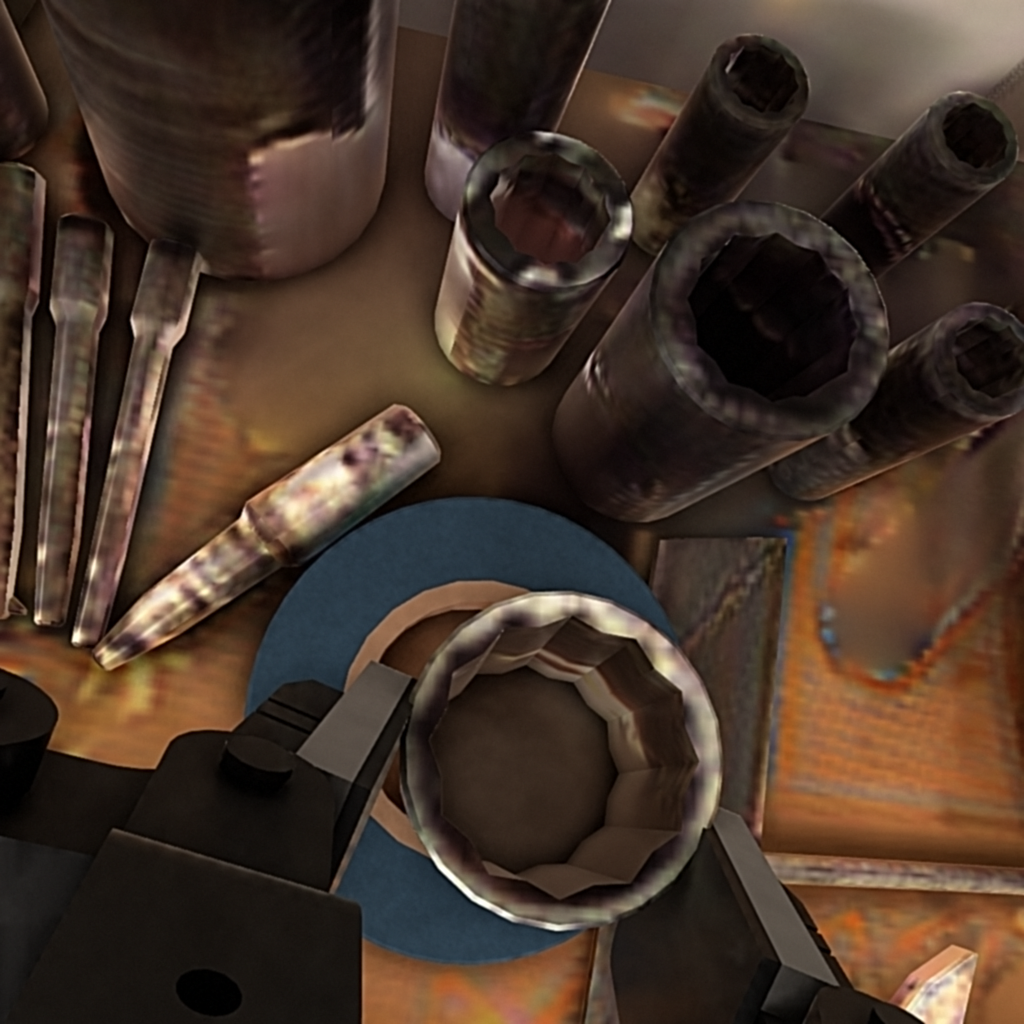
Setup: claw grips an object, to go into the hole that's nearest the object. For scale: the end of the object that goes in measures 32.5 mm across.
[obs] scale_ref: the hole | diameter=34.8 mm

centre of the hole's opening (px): (480, 718)
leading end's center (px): (511, 769)
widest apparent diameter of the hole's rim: 241 px
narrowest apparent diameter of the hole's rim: 231 px
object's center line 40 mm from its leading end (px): (565, 751)
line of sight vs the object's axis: 8 deg
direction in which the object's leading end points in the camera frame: [-0.14, 0.31, 0.94]
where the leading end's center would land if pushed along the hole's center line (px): (506, 768)
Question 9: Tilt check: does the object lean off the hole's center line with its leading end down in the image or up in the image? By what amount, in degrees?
down, 6 deg
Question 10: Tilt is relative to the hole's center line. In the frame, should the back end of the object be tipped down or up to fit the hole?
down
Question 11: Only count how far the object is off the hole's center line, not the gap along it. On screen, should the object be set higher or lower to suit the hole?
higher
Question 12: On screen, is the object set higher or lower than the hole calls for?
lower
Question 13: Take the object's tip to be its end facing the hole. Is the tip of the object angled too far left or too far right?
Too far right
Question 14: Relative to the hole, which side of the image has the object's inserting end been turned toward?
Right
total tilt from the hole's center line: 6 deg
